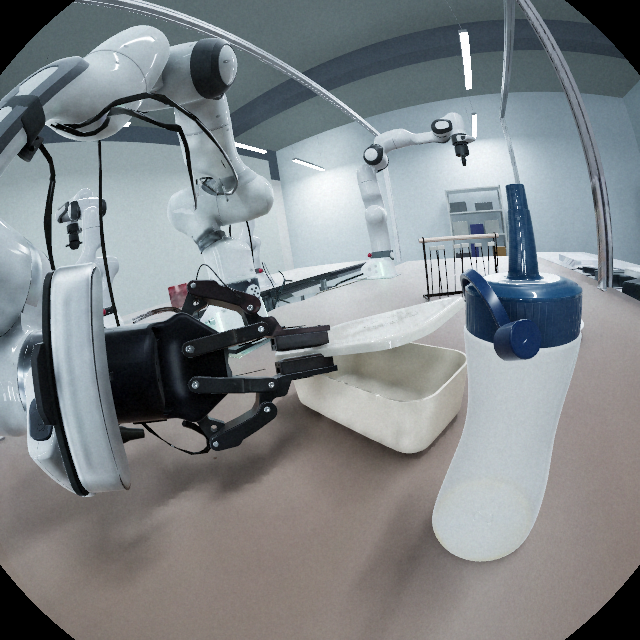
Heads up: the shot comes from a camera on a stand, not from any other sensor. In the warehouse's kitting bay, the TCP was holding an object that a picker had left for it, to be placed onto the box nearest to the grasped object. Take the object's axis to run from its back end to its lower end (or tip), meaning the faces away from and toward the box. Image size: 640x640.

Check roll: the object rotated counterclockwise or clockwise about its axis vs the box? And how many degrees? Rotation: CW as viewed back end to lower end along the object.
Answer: counterclockwise, 3°
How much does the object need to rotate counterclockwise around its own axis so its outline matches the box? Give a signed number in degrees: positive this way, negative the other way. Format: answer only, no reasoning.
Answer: -3
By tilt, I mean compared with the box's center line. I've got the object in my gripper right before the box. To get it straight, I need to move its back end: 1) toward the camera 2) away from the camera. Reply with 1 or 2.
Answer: 1
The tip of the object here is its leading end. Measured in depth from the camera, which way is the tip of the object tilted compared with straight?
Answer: Toward the camera
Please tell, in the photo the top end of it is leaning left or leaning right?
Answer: left
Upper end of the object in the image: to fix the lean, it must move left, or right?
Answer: right
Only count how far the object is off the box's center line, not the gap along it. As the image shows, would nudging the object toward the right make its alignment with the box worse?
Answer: No
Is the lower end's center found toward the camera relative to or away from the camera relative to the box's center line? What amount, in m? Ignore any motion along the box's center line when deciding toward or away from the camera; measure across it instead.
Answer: Unclear from this view: probably between 0.0110 m toward and 0.0010 m away. I'd look again from closer, or from another side.
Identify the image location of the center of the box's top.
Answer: [370, 357]
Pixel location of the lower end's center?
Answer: [361, 334]
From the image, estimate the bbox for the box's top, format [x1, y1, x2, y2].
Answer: [287, 333, 468, 401]
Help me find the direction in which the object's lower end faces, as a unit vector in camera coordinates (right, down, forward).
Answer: [0.34, 0.94, 0.06]
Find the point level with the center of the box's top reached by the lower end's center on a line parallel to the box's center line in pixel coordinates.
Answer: [364, 360]
